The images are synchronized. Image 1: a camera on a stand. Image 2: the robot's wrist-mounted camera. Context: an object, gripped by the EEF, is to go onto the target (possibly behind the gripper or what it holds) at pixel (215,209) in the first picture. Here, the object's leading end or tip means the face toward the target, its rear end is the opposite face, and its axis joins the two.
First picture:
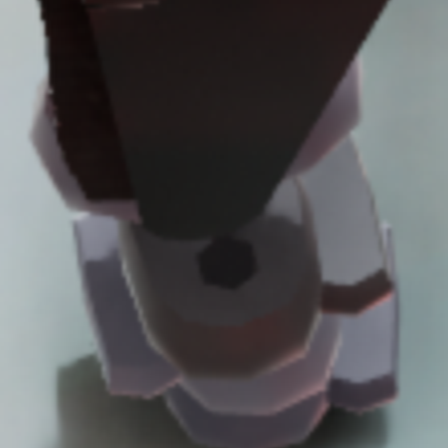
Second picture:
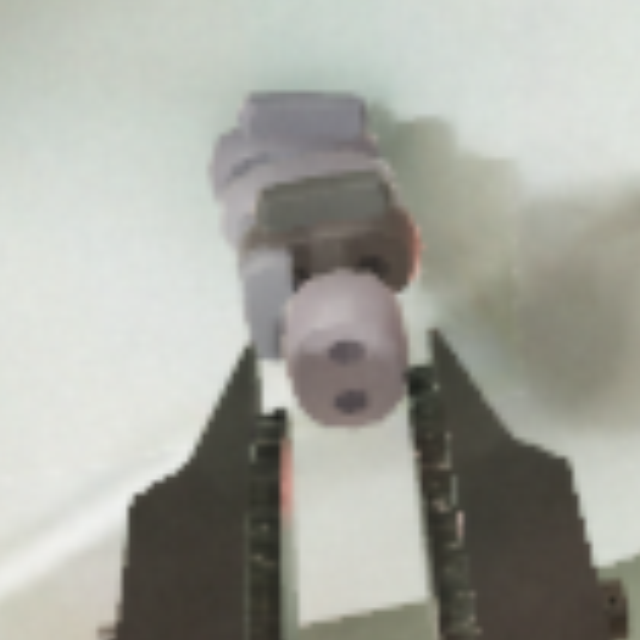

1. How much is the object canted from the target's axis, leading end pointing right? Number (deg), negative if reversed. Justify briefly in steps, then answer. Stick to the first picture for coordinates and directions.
Leading end at (208, 137)
10 mm back along its center line: (174, 43)
If it were straight, that would be at (200, 50)
The difference has a component of 25.3 px left
At about 15.53 px/mm, that's 25.3 / 15.53 = 1.6 mm
Its rear end leans asin(1.6 / 10) = 9° that way, so its leading end points right
So: 9
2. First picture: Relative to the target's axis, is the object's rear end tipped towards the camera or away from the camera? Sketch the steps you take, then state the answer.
If it were straight, the object would be seen about 34° from end-on
It's seen about 40° from end-on
Its rear end leans 40 - 34 = 6° away from the camera, so its leading end points towards the camera
So: Away
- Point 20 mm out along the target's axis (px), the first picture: (201, 41)
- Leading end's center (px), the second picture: (344, 326)
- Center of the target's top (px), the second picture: (334, 275)
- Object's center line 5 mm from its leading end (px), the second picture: (347, 361)
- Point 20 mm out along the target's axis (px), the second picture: (362, 394)
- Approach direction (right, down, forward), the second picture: [-0.17, -0.53, 0.83]
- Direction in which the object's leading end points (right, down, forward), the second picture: [-0.08, -0.66, 0.74]
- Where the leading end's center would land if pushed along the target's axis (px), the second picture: (333, 276)
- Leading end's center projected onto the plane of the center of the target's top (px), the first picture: (214, 208)
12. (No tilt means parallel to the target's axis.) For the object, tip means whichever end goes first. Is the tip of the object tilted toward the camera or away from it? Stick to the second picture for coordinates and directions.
toward
